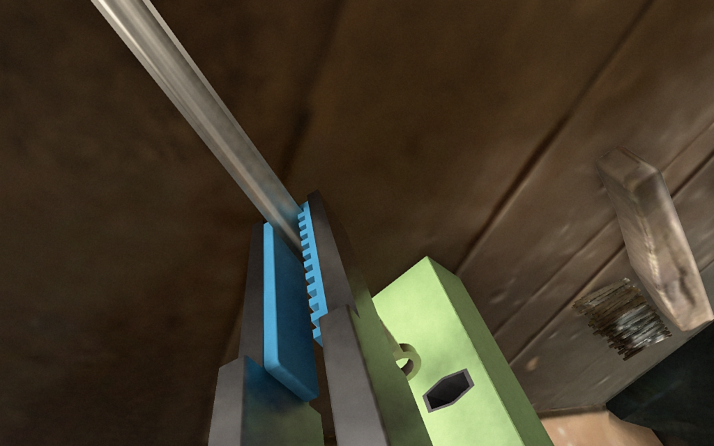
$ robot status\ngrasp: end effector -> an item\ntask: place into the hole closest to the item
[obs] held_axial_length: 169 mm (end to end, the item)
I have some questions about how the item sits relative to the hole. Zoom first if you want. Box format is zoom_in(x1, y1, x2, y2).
zoom_in(360, 326, 480, 446)
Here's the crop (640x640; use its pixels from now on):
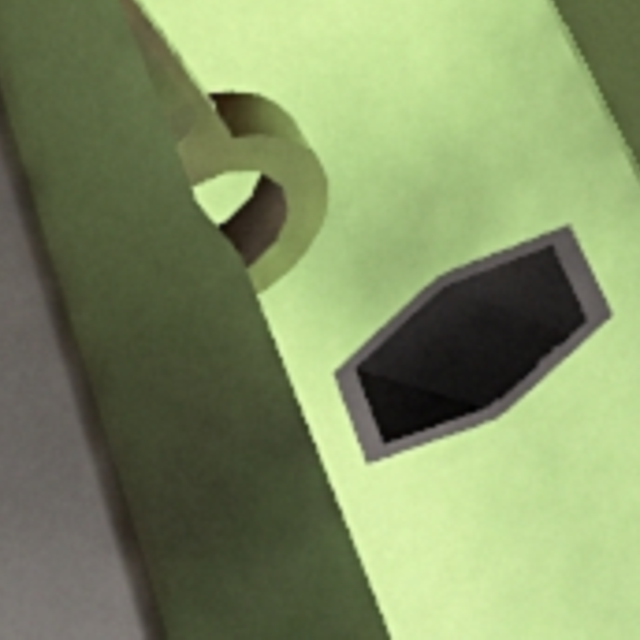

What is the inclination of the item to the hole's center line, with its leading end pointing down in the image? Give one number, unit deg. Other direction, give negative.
20

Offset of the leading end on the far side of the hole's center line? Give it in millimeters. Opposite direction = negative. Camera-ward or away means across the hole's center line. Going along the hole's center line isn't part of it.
8

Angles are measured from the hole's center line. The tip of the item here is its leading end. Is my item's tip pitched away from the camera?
Yes.

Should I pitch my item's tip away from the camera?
No.
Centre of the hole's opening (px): (467, 345)
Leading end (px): (254, 266)
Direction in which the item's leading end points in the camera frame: [0.46, 0.72, 0.53]
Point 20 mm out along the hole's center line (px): (316, 294)
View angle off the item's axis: 37°
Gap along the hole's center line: 17 mm
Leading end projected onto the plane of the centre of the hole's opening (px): (382, 310)
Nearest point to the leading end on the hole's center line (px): (340, 302)
